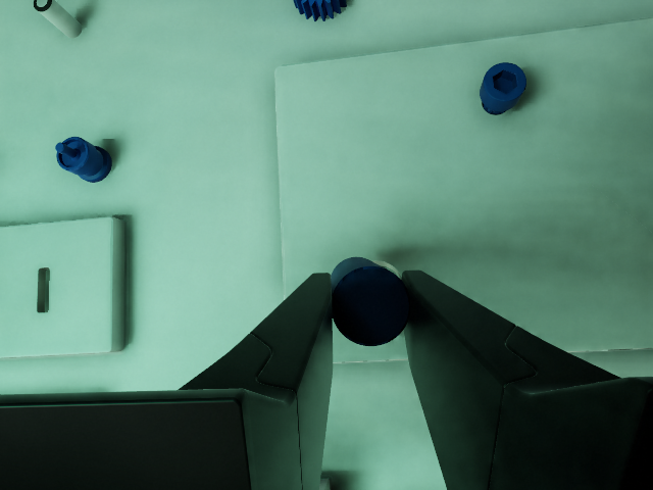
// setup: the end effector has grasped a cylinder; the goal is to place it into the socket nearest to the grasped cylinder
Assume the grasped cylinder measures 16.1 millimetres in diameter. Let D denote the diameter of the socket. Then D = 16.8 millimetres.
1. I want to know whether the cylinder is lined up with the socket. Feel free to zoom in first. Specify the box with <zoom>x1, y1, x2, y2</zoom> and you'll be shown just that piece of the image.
<zoom>280, 170, 450, 340</zoom>
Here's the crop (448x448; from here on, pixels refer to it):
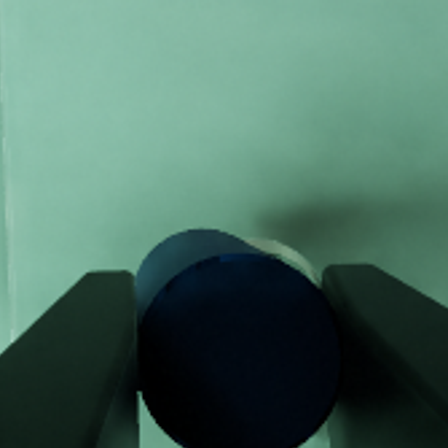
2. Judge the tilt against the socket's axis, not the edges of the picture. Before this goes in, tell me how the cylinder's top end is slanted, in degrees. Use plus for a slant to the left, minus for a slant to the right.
-8°
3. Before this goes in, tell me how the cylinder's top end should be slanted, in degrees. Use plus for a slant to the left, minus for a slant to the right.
+8°
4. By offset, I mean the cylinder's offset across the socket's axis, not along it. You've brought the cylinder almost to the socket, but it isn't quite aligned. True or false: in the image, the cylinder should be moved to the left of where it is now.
False
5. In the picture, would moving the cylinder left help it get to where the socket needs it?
No
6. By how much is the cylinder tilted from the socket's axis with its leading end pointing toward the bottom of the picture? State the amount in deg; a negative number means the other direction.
-9
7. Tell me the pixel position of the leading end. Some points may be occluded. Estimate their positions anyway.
[202, 299]
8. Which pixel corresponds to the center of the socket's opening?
[255, 307]
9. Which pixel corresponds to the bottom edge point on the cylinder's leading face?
[202, 370]
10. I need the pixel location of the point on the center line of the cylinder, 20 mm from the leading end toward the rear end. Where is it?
[214, 318]
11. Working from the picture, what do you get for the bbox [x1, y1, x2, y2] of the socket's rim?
[188, 239, 325, 376]
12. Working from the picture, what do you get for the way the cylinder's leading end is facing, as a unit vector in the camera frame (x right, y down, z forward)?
[0.00, -0.02, 1.00]
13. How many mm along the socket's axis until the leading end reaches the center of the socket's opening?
Can't tell exactly when looking along the axis: about 8 to 25 mm. A side view would settle it.
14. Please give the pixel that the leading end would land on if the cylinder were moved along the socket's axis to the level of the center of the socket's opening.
[212, 307]
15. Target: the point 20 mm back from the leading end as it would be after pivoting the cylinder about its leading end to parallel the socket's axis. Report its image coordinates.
[184, 285]
